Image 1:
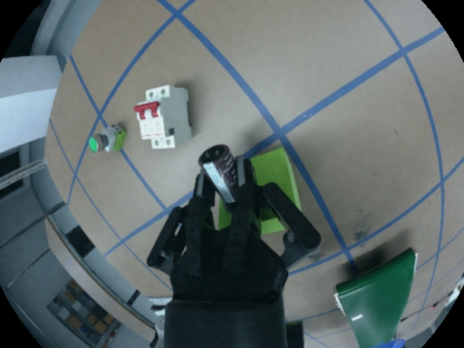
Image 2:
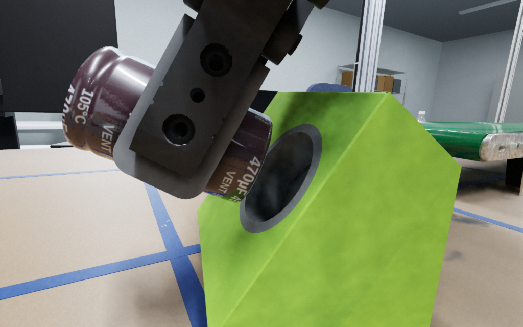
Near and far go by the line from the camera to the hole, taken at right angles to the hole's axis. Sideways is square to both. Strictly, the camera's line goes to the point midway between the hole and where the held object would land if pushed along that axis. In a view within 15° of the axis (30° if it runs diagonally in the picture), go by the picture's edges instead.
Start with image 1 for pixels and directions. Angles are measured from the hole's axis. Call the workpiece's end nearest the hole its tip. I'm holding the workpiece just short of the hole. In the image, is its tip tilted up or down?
Down
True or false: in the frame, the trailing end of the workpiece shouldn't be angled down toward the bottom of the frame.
False
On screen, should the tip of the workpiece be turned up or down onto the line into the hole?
up
